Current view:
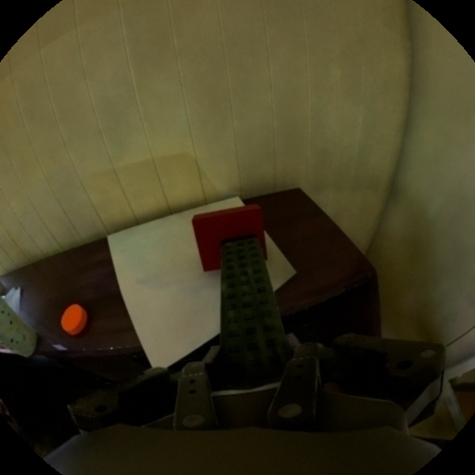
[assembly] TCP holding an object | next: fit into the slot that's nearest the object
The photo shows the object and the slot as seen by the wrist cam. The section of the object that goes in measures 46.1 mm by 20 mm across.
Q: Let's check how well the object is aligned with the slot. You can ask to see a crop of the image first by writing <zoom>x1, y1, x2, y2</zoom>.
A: <zoom>160, 200, 330, 370</zoom>
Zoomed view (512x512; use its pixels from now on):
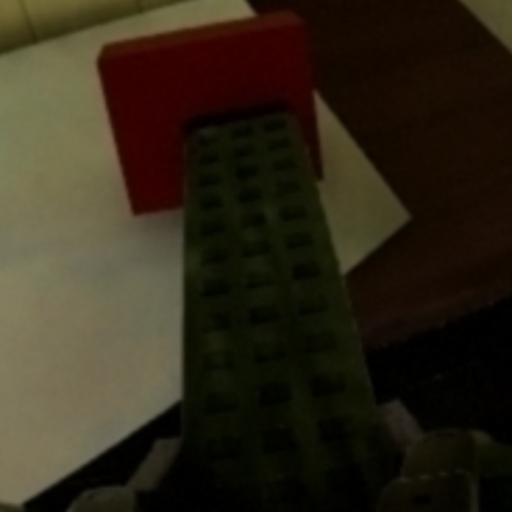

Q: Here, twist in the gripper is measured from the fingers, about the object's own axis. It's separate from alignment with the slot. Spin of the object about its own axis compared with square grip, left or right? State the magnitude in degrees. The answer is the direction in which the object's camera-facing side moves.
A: 1 deg right

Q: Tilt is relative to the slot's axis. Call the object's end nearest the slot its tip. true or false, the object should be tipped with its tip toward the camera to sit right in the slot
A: false

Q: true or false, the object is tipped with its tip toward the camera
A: true

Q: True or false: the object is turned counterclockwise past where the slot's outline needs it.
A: True

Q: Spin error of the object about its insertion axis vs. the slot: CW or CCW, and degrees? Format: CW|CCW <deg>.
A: CCW 3

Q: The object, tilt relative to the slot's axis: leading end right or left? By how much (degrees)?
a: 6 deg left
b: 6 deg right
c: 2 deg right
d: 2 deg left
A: b

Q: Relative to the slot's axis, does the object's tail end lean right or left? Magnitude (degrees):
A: 6 deg left

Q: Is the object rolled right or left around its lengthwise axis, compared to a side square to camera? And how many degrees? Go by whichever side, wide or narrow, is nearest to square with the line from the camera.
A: 5 deg left

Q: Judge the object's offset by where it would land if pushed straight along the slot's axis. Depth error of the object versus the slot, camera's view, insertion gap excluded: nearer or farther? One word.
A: nearer

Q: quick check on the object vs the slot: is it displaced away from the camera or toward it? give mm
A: toward the camera, 2.7 mm
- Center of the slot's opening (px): (241, 133)
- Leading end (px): (244, 137)
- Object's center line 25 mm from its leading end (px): (248, 173)
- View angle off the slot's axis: 21 deg
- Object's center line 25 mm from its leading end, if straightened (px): (252, 161)
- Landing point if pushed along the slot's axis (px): (240, 127)
